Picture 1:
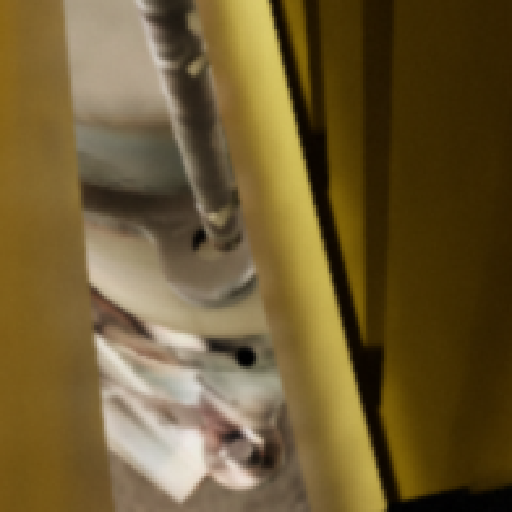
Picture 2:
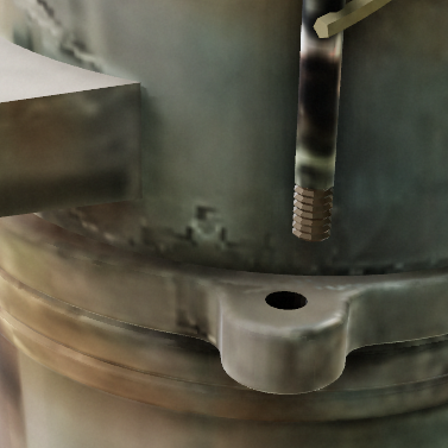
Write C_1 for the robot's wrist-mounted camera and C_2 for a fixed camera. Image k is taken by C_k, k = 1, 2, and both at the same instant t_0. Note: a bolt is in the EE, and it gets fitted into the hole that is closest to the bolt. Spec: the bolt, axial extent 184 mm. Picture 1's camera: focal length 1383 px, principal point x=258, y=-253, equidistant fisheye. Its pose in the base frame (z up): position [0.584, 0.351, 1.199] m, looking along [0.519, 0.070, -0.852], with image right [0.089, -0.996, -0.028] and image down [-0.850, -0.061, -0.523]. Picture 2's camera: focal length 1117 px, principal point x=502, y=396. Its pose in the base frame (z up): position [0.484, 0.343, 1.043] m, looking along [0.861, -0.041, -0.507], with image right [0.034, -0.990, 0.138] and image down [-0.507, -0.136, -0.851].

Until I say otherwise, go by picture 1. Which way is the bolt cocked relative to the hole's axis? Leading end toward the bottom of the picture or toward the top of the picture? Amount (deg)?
down, 1°
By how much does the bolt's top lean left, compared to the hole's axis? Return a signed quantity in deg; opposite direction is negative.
0
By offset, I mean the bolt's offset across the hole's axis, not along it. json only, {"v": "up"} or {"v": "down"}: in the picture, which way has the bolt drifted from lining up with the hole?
{"v": "down"}
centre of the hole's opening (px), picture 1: x=210, y=243
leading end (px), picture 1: x=225, y=236
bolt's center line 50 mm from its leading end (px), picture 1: x=204, y=154
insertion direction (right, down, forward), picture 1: [0.03, 0.52, 0.85]
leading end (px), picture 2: x=311, y=235
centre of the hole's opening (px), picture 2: x=286, y=300
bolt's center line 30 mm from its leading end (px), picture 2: x=323, y=10
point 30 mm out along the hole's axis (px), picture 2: x=295, y=92
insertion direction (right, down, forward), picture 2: [-0.14, 0.85, 0.51]
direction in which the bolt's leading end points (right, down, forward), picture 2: [-0.13, 0.86, 0.50]
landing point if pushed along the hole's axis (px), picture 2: x=307, y=305
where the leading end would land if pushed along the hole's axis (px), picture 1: x=228, y=248
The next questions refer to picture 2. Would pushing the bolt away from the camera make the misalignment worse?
No
